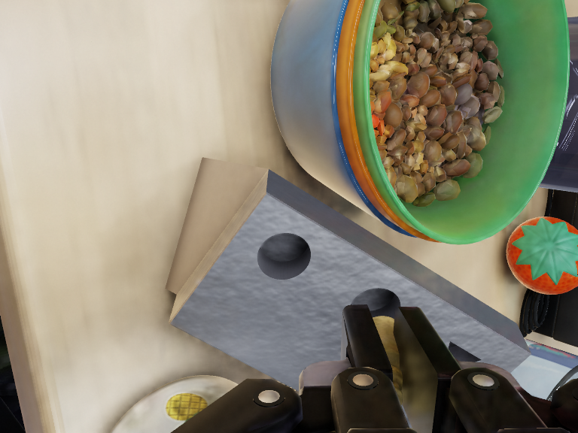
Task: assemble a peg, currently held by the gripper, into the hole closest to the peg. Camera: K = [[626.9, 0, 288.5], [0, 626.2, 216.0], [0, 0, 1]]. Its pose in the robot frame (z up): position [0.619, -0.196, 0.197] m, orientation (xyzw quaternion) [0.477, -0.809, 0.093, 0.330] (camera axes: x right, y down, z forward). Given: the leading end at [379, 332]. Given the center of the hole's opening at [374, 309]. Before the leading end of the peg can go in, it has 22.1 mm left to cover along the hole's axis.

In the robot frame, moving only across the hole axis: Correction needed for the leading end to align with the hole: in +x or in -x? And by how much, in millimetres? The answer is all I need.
-x, 9 mm

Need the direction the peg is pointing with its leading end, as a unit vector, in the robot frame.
[-0.03, -0.71, -0.70]

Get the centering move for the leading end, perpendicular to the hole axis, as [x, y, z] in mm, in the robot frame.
[-8.5, 0.9, -0.8]

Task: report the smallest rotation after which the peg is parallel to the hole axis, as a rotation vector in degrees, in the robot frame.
[3, -1, 1]

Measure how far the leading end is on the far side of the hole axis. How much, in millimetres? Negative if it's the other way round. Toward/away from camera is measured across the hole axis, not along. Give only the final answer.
-9

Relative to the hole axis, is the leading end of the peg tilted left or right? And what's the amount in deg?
right, 3°

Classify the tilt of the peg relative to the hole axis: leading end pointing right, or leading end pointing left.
right

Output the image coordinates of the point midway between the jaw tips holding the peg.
[379, 337]

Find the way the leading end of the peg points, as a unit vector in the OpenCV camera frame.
[0.07, -0.47, 0.88]

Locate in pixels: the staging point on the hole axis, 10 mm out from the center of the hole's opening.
[378, 329]

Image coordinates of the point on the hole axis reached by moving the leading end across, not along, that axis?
[382, 356]

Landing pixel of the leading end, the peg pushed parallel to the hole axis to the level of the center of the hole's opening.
[371, 288]
